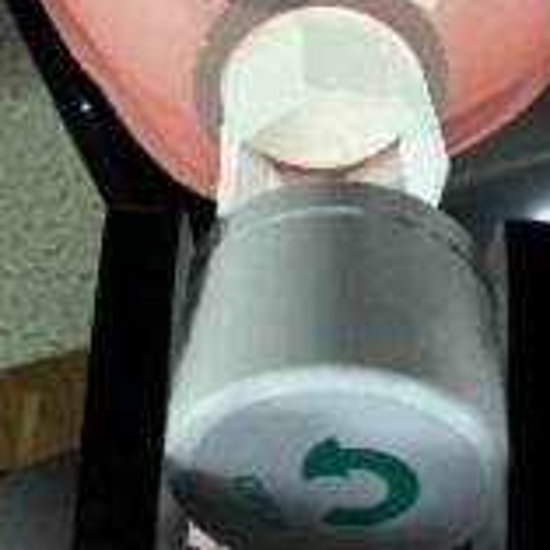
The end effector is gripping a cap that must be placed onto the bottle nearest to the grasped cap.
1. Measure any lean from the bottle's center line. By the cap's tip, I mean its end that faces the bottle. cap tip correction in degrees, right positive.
-5

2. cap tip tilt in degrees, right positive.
5

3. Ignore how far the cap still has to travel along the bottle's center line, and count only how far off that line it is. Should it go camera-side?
Yes.

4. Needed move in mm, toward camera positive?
4 mm

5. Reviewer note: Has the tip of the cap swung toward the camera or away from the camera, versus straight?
The tip has swung 4° toward the camera.

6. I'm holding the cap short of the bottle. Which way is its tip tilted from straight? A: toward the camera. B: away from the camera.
A
